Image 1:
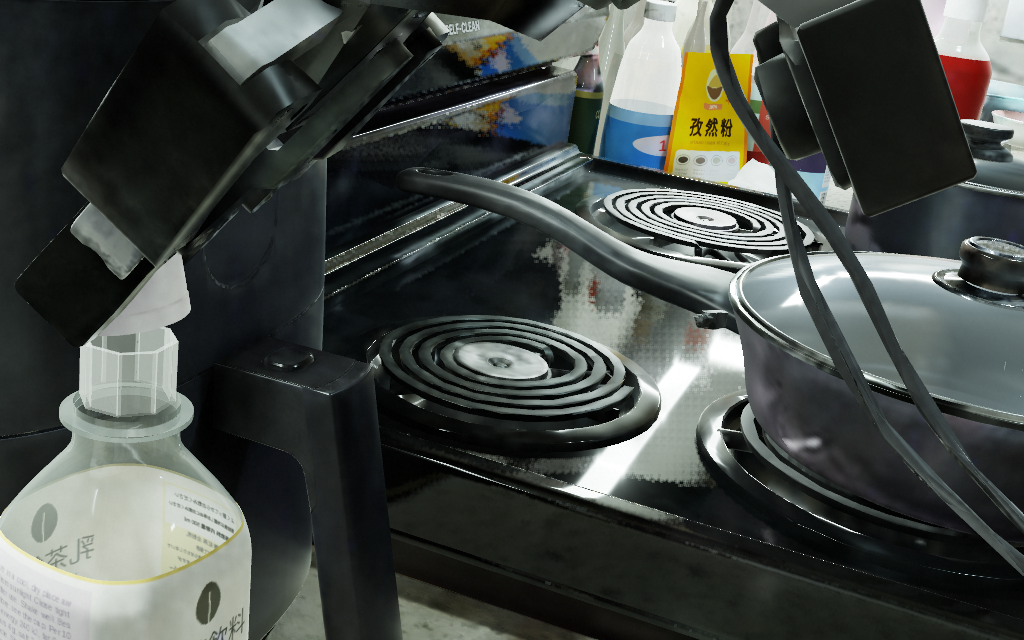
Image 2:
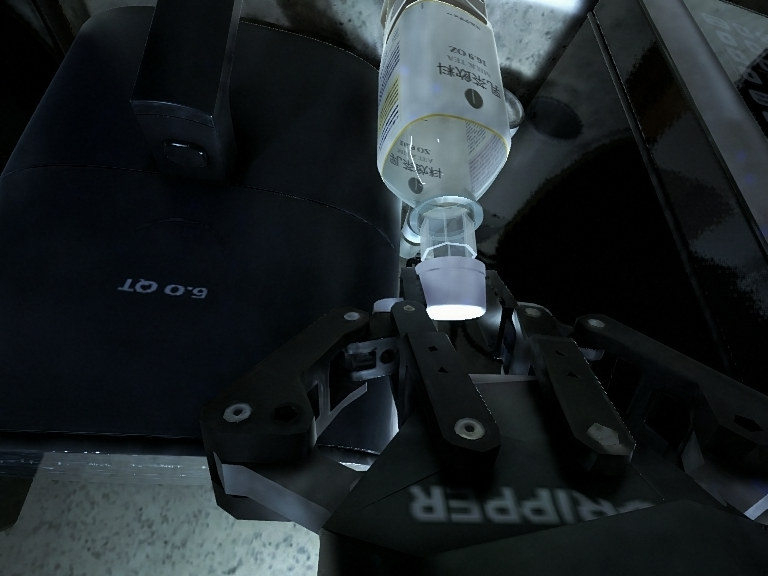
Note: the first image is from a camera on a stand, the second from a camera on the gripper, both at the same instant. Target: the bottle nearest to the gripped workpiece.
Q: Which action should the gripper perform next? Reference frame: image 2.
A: Tilt the gripped workpiece's tail end 2° to the right and 11° toward the viewer, pivoting on its leading end. Then slide it straight on.
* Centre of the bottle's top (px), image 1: (129, 337)
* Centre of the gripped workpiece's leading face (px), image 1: (131, 317)
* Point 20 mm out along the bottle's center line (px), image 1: (131, 261)
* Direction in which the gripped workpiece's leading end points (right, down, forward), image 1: [0.06, 0.95, 0.31]
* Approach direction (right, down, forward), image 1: [-0.13, 0.93, 0.34]
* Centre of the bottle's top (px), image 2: (448, 257)
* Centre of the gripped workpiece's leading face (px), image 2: (449, 268)
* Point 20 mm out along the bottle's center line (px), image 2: (451, 299)
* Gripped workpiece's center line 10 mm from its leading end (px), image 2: (450, 290)
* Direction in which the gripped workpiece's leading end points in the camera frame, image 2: [0.02, -0.96, 0.27]
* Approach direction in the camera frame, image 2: [0.02, -0.89, 0.45]
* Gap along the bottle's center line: 5 mm
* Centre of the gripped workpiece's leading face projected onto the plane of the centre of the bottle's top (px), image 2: (448, 257)
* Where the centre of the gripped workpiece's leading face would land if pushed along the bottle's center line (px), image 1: (130, 337)
